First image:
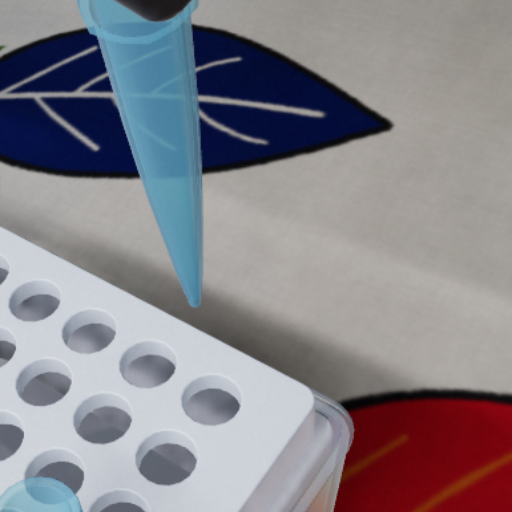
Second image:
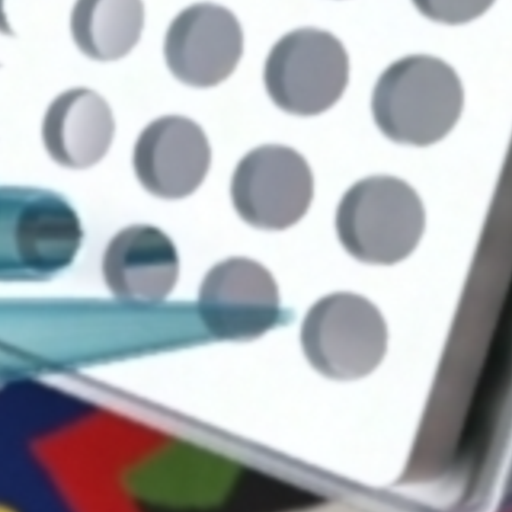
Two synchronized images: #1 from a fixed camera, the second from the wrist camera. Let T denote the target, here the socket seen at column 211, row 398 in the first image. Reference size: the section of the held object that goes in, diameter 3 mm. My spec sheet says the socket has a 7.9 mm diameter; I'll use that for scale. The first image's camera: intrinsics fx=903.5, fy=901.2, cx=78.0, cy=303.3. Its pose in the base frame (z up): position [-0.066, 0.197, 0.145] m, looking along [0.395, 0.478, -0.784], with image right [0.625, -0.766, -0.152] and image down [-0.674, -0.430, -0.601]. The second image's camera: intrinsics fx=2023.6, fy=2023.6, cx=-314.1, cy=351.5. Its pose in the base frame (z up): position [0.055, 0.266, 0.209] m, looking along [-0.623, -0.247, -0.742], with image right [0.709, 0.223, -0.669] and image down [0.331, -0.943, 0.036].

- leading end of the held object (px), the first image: [195, 302]
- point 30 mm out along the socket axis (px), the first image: [201, 255]
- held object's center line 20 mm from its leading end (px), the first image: [180, 220]
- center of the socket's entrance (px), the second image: [343, 336]
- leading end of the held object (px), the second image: [289, 315]
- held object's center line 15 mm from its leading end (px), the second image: [164, 326]
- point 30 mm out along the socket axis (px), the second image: [176, 348]
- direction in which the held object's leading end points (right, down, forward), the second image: [0.81, -0.06, 0.58]
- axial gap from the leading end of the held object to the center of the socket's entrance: 1.70 cm
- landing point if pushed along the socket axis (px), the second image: [377, 311]
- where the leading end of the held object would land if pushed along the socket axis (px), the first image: [201, 376]
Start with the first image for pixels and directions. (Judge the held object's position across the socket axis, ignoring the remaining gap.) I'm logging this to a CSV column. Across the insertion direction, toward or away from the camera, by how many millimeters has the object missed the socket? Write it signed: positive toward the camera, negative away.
-3.6
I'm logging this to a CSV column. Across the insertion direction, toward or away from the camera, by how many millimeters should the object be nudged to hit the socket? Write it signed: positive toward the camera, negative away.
3.6
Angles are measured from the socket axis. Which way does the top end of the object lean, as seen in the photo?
Left
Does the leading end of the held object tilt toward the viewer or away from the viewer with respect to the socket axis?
away
